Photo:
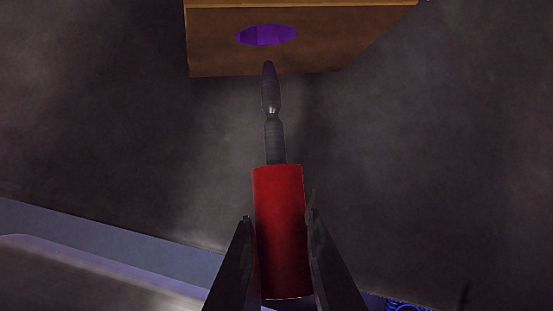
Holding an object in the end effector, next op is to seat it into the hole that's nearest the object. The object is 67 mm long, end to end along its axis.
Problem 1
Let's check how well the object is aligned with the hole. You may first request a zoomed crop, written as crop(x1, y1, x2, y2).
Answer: crop(90, 0, 390, 300)
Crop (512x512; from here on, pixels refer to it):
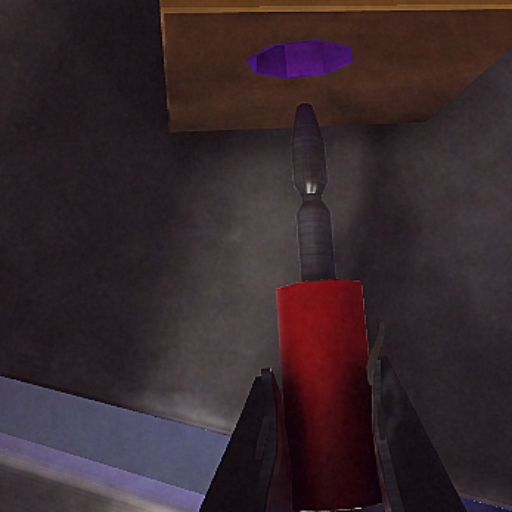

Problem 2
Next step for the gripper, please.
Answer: Swing the object's tail end 7° farther from the camera, pivoting on its leading end. Shift the object 7.9 mm closer to the camera. Then slide it straight in.

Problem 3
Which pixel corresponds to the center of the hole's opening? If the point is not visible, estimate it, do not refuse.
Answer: (300, 60)

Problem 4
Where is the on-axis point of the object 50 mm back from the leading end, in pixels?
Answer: (328, 395)

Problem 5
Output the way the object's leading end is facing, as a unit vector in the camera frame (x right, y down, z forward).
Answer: [-0.08, -0.98, 0.20]

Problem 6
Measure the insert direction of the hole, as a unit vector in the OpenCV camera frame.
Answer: [-0.09, -0.99, 0.07]

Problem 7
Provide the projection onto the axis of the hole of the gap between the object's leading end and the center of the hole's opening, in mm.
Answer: 5.3 mm

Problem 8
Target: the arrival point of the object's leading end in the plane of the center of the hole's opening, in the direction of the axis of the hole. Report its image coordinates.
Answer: (301, 76)

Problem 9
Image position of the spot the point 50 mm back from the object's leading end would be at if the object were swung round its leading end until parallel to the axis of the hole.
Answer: (329, 394)

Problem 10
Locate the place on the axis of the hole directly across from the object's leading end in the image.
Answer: (303, 91)
